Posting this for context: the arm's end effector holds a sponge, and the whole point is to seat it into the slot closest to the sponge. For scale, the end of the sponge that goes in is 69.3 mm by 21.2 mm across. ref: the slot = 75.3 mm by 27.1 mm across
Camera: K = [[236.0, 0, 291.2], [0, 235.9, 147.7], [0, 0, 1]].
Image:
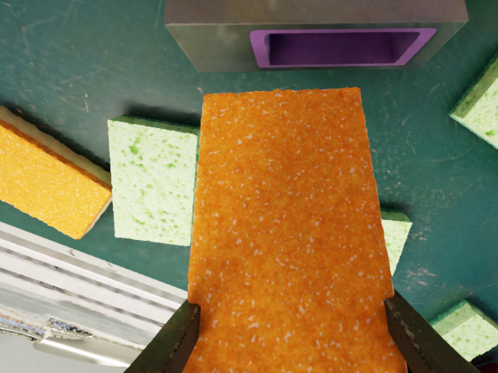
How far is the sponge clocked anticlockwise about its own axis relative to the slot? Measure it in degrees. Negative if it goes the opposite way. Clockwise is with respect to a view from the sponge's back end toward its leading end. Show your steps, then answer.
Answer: Across its leading end, its midline runs from (210, 103) to (353, 97)
Matched to the slot, that would run from (210, 102) to (353, 97)
So it's rolled about 1° anticlockwise
Final answer: 1
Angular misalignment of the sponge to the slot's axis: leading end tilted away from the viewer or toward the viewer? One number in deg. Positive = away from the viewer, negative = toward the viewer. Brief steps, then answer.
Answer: If it were straight, the sponge would be seen about 67° from end-on
It's seen about 59° from end-on
Its back end leans 67 - 59 = 8° toward the viewer, so its leading end points away from the viewer
Final answer: 8
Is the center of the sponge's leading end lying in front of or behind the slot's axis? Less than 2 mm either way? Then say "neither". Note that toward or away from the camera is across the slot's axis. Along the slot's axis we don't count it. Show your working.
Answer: Leading end at (282, 100), slot at (337, 50)
Gap along the axis ≈ 29.8 mm
Pushed straight in, it lands at (281, 44)
Its miss has a component of 11.1 px toward the viewer
Scale that way ≈ 1.19 px/mm
Offset = 11.1 / 1.19 = 9.3 mm
Final answer: In front
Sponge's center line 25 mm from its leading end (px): (284, 150)
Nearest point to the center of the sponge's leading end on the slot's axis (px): (341, 103)
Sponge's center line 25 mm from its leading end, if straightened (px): (283, 152)
